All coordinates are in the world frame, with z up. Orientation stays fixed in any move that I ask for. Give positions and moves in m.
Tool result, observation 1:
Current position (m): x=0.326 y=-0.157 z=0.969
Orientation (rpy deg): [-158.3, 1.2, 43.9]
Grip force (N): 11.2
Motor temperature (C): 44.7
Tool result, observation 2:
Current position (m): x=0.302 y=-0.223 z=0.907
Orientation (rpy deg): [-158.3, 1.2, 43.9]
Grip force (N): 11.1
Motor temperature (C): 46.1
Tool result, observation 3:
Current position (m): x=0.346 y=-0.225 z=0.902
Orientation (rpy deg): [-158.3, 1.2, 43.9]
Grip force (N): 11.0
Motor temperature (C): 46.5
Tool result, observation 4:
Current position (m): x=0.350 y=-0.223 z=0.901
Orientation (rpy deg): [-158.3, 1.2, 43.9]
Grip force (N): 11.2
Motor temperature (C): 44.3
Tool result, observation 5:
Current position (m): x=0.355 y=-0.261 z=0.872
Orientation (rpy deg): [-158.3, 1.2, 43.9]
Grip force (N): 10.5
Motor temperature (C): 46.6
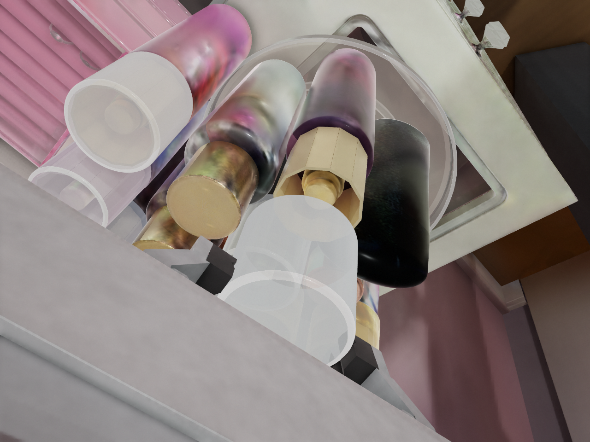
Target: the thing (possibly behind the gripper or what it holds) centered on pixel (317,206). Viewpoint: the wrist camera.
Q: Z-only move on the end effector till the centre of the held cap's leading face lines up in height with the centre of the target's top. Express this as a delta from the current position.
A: x=0.000 y=0.000 z=-0.029
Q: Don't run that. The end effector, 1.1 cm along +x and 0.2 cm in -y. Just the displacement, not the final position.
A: x=0.011 y=-0.002 z=0.000
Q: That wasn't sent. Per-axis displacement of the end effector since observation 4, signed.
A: x=0.005 y=-0.038 z=-0.029
